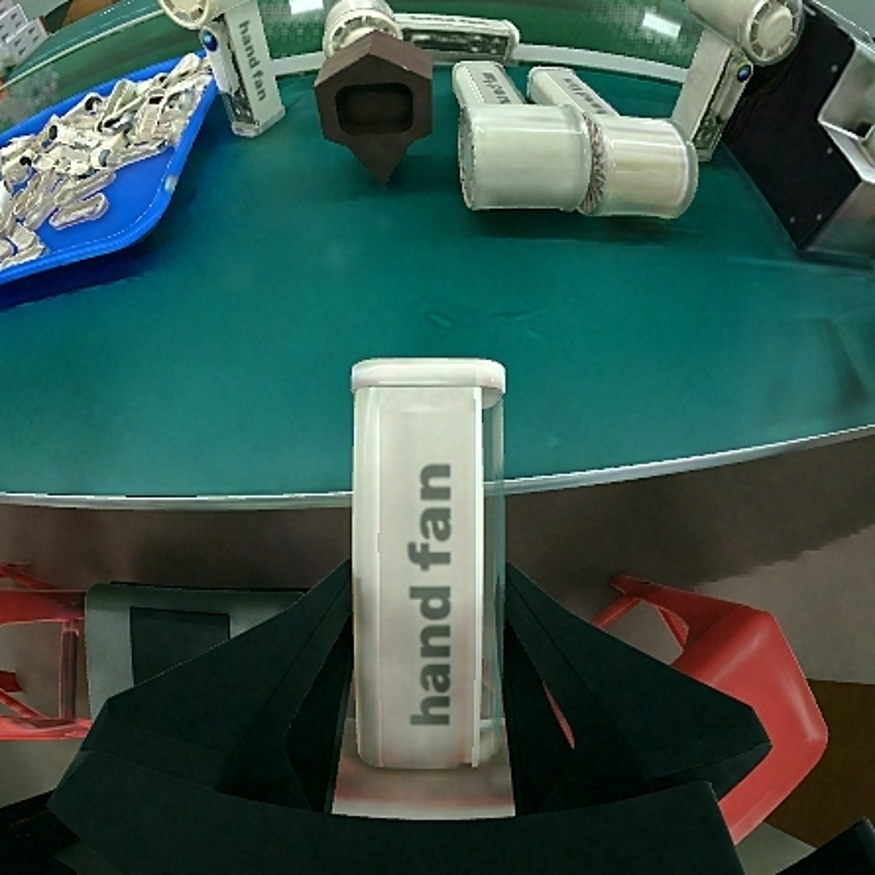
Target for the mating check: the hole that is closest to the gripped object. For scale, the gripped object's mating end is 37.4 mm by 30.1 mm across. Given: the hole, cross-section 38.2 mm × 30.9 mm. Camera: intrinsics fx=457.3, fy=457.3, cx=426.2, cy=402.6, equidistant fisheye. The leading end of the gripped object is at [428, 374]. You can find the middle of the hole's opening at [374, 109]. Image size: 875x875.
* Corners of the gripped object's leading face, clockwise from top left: [347, 357], [509, 357], [491, 388], [363, 387]
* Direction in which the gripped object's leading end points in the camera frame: [0.00, -0.98, 0.20]
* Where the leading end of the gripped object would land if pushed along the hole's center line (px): [426, 84]
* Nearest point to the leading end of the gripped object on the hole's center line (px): [340, 397]
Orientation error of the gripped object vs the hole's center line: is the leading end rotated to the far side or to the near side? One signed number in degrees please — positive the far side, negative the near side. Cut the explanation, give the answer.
-12
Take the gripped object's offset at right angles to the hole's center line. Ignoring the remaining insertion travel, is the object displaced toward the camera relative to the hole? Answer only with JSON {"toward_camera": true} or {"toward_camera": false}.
{"toward_camera": true}
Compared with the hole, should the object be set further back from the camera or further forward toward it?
Further back
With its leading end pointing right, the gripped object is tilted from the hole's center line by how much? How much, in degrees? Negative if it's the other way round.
-1
